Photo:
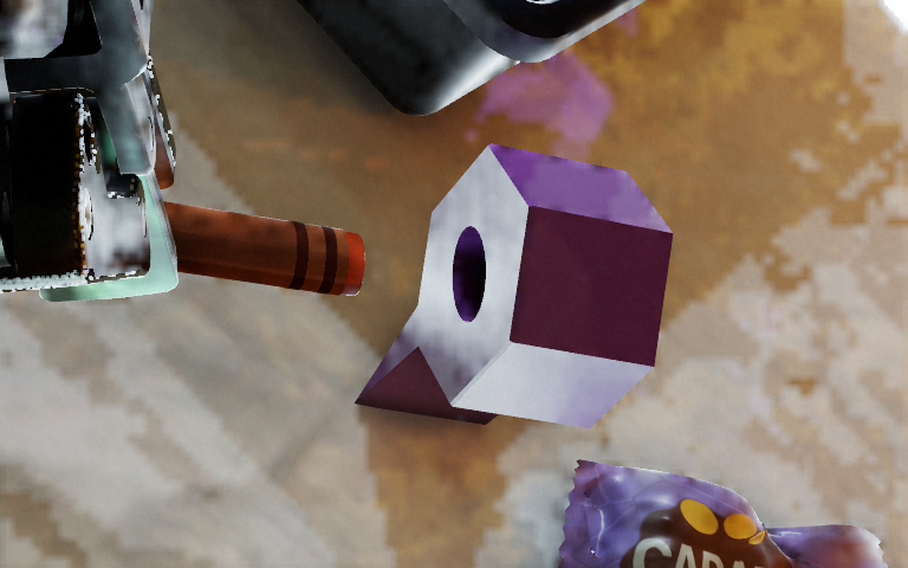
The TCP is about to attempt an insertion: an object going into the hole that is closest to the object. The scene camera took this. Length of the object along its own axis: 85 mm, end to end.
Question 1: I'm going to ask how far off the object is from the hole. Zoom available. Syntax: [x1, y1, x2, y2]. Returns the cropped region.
[190, 100, 590, 500]
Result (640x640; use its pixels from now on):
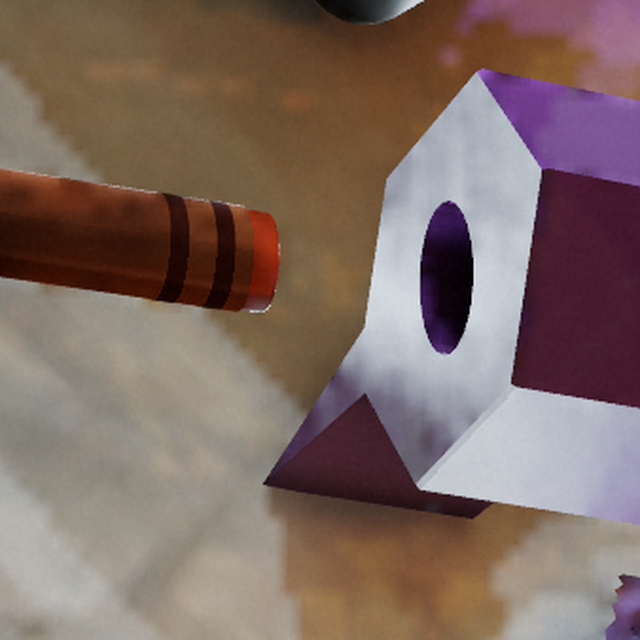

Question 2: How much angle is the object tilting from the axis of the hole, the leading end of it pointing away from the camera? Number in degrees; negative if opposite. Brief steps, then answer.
If it were straight, the object would be seen about 68° from end-on
It's seen about 71° from end-on
Its tail end leans 71 - 68 = 3° further from the camera, so its leading end points nearer to the camera
=> -3

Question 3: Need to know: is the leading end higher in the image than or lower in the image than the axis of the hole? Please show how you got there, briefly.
Leading end at [269, 263], hole at [446, 277]
Gap along the axis ≈ 18.9 mm
Pushed straight in, it lands at [434, 293]
Its miss has a component of 17.3 px toward the bottom of the picture
Scale that way ≈ 9.63 px/mm
Offset = 17.3 / 9.63 = 1.8 mm
=> lower

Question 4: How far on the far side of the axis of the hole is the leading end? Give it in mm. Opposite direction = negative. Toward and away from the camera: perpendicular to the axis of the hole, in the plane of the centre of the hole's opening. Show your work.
Leading end at [269, 263], hole at [446, 277]
Gap along the axis ≈ 18.9 mm
Pushed straight in, it lands at [434, 293]
Its miss has a component of 8.3 px further from the camera
Scale that way ≈ 4.03 px/mm
Offset = 8.3 / 4.03 = 2.1 mm
=> 2.1
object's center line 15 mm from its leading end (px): [130, 241]
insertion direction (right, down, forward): [0.90, 0.16, 0.41]
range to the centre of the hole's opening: 44.9 cm
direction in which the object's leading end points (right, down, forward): [0.93, 0.14, 0.35]
